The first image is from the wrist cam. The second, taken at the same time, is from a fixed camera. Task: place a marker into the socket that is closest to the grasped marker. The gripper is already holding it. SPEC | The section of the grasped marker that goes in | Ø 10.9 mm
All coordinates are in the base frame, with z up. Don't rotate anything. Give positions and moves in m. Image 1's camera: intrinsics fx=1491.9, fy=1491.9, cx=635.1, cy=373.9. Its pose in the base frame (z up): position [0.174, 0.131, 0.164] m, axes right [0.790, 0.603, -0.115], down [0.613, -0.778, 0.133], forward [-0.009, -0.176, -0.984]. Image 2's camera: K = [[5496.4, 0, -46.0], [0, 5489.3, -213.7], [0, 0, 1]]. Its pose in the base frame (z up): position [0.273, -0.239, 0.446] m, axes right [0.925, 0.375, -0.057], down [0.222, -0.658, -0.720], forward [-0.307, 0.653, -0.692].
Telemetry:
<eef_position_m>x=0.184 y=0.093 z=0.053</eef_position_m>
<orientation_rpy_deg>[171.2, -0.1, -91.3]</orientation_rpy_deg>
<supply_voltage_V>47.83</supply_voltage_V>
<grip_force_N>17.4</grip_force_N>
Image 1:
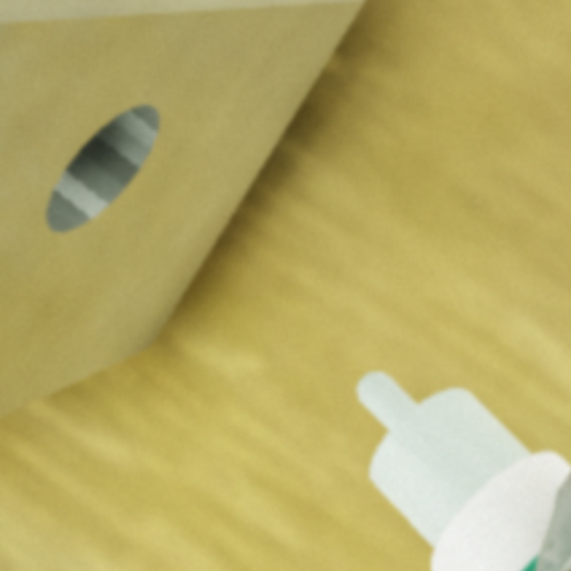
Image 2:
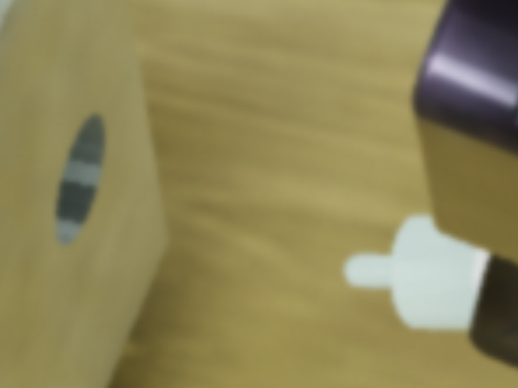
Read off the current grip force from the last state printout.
17.4 N
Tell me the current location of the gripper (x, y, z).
x=0.184 y=0.093 z=0.053
